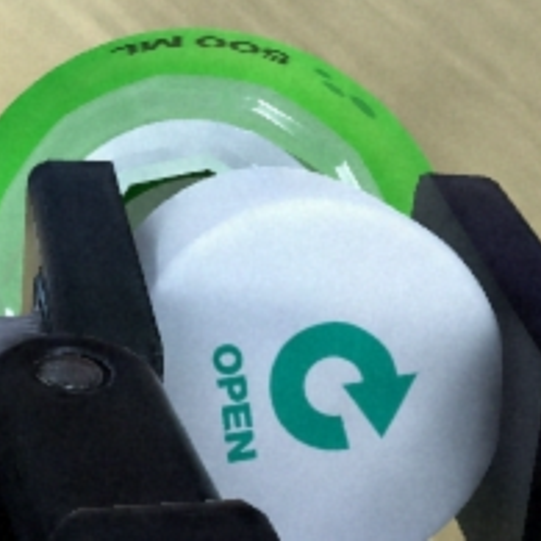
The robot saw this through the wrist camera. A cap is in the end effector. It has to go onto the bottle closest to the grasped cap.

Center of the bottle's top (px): (186, 265)
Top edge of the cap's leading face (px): (267, 164)
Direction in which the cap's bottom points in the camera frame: [0.01, -0.03, 1.00]

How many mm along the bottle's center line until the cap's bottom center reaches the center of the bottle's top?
Hard to tell when looking along the axis: roughly 0 to 18 mm. A look from the side would help.
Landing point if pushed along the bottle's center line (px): (264, 337)
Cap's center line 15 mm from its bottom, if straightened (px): (270, 334)
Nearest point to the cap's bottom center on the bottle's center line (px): (183, 258)

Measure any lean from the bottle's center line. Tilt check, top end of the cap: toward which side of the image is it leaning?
Right

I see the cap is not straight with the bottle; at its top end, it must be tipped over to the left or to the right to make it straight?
It must be tipped to the left.

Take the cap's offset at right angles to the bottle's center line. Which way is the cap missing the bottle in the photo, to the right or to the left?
It's missing it to the right.

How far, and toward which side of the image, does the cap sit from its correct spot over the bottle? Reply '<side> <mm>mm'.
right 7.0mm

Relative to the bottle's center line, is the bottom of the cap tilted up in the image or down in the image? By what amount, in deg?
11° up

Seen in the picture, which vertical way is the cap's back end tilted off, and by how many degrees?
Down, 11°

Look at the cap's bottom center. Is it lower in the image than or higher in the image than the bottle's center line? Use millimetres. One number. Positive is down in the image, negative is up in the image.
6.7

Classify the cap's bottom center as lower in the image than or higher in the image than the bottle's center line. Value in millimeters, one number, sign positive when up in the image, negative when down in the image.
-6.7
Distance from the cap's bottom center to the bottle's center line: 9.7 mm
